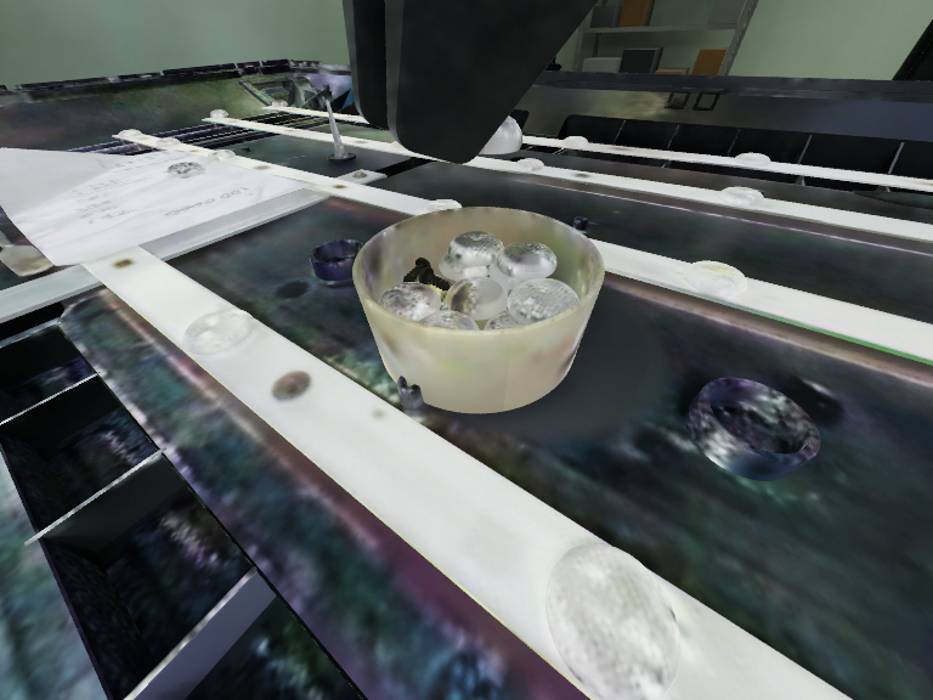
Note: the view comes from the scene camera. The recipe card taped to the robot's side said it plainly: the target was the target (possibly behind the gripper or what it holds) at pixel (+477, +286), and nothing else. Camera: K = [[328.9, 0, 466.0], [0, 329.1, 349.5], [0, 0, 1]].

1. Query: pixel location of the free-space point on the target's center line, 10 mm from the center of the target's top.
[476, 248]
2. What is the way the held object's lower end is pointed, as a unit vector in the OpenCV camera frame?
[-0.07, 0.74, 0.67]
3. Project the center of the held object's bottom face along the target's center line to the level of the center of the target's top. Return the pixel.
[474, 303]
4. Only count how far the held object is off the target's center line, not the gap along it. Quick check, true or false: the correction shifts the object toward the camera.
False
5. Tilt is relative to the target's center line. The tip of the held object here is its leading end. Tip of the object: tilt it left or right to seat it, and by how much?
Right by 5°
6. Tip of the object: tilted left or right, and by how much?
Left by 5°
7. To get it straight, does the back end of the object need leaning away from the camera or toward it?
Toward the camera
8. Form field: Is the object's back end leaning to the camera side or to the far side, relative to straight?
The back end leans 2° to the far side.
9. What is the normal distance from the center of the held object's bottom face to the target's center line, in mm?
7 mm
